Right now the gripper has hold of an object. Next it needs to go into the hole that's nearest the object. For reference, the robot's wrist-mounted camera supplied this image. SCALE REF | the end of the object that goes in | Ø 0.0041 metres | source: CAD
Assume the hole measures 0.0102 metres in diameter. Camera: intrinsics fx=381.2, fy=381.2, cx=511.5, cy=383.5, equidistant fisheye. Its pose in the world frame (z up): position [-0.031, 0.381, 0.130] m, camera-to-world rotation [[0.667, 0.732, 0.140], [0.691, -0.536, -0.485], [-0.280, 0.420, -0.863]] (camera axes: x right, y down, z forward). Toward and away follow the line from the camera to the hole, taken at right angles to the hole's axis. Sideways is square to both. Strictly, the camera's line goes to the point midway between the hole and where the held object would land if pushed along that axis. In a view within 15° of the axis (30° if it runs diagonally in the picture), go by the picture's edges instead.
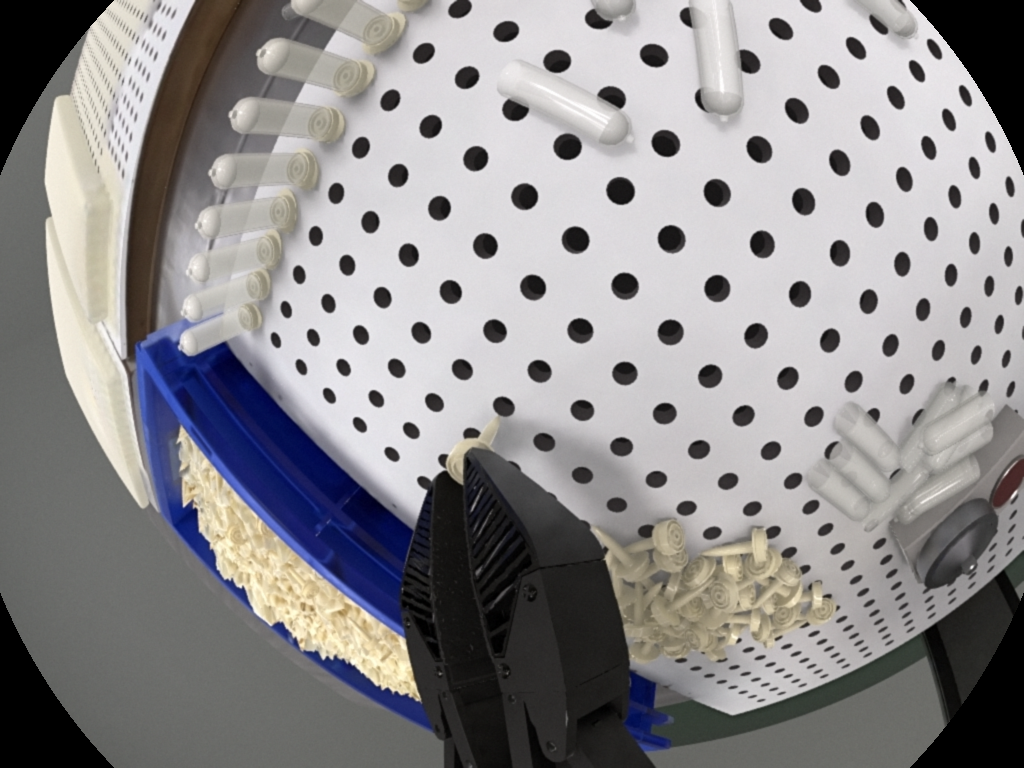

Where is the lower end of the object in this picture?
(500, 414)
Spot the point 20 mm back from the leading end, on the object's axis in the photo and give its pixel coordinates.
(484, 441)
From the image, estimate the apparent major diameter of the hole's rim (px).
23 px
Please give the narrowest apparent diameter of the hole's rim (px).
19 px
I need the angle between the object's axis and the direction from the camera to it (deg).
38°
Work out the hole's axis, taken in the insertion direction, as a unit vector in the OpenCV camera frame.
[0.28, -0.42, 0.86]
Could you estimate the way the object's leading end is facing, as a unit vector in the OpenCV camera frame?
[0.29, -0.47, 0.83]
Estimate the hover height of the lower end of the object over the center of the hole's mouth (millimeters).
2.8 mm
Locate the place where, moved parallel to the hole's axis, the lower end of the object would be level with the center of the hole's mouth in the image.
(502, 411)
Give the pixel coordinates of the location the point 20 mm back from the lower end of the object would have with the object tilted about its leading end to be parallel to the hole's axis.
(484, 439)
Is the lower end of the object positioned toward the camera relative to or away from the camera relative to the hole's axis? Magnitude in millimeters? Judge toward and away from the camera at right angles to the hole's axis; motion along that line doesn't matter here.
Away, 2.7 mm
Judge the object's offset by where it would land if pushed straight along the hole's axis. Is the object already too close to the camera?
No
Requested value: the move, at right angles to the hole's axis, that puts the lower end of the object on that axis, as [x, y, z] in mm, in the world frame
[-1.3, 2.4, 0.0]
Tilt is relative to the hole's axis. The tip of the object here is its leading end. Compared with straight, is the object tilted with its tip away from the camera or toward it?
It's tilted with its tip toward the camera.
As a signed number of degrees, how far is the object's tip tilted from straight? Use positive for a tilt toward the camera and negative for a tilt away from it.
+3°
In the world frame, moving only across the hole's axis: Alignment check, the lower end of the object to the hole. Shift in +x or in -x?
-x
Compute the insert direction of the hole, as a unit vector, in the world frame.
[0.00, 0.00, -1.00]
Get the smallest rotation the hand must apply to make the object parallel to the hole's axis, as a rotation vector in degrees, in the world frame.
[-3, -2, 0]
